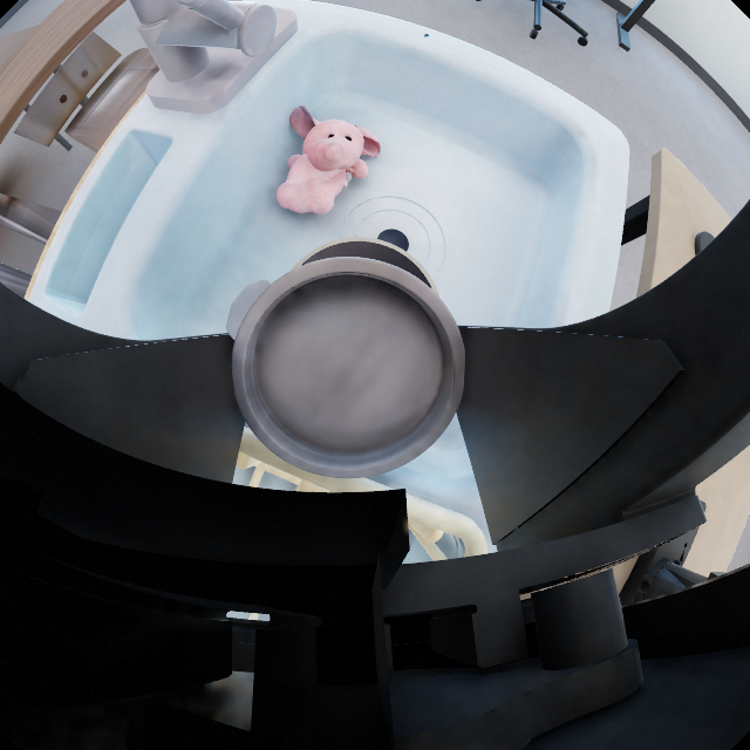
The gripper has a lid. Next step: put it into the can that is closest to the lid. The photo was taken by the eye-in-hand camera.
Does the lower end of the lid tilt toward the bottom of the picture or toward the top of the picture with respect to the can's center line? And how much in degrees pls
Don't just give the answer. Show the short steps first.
Lower end at (348, 370)
10 mm back along its center line: (349, 383)
If it were straight, that would be at (349, 369)
The difference has a component of 13.9 px toward the bottom of the picture
At about 3.74 px/mm, that's 13.9 / 3.74 = 3.7 mm
Its tail end leans asin(3.7 / 10) = 22° that way, so its lower end points toward the top of the picture
Final answer: up, 22 degrees
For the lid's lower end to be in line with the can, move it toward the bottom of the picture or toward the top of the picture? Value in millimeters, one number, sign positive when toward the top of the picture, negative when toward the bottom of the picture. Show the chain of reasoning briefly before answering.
Lower end at (348, 370), can at (359, 316)
Gap along the axis ≈ 22.1 mm
Pushed straight in, it lands at (347, 373)
Its miss has a component of 57.5 px toward the bottom of the picture
Scale that way ≈ 2.77 px/mm
Offset = 57.5 / 2.77 = 20.8 mm
Final answer: 20.8
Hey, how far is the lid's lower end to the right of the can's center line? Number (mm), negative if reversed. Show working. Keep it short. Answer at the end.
Lower end at (348, 370), can at (359, 316)
Gap along the axis ≈ 22.1 mm
Pushed straight in, it lands at (347, 373)
Its miss has a component of 11.5 px to the left
Scale that way ≈ 2.79 px/mm
Offset = 11.5 / 2.79 = 4.1 mm
Final answer: -4.1
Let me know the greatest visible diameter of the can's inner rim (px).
159 px
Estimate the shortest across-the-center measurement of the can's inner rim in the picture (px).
155 px
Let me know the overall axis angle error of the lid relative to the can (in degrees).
22 degrees
